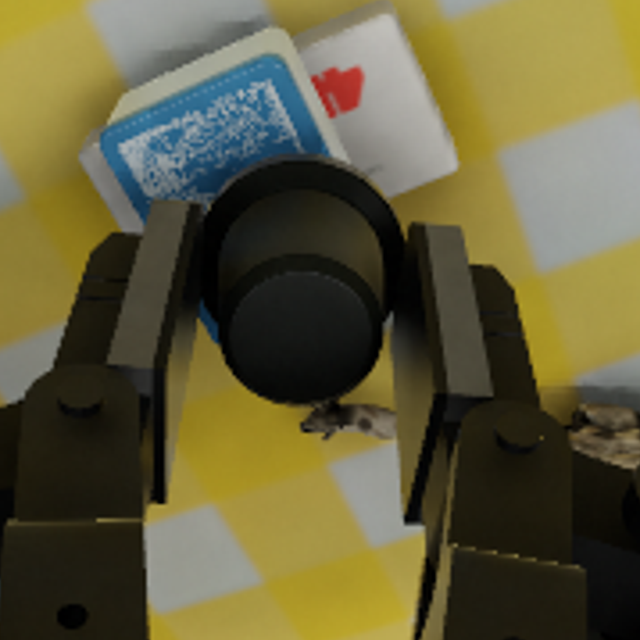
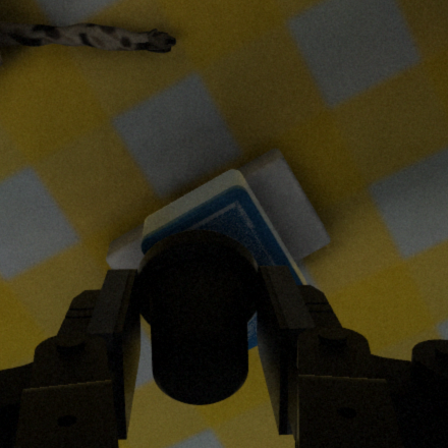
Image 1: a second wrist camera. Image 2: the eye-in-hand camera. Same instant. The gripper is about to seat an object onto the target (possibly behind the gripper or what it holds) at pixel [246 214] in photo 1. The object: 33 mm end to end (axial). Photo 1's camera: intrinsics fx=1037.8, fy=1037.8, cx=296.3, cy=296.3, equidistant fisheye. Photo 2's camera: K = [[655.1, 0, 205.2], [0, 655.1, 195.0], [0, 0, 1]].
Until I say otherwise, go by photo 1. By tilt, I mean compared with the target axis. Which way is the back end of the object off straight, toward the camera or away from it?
Toward the camera, by 10°.
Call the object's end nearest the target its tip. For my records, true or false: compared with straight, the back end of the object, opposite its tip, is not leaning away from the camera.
True
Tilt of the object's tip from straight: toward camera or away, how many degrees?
Away, 10°
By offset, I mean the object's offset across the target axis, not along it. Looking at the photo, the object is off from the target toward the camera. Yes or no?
No
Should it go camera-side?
Yes.
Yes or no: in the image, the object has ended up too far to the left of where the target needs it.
No
